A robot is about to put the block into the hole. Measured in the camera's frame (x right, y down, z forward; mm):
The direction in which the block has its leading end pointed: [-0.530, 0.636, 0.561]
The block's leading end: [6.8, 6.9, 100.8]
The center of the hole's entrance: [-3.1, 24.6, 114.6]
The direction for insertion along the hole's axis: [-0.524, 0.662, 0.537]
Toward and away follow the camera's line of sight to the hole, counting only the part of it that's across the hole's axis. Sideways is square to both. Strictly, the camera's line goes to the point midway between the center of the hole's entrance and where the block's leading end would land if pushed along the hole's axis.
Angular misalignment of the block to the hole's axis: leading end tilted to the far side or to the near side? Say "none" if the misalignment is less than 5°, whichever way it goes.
none

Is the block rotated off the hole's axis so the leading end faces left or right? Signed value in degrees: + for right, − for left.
-1

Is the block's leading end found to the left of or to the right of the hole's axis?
Left
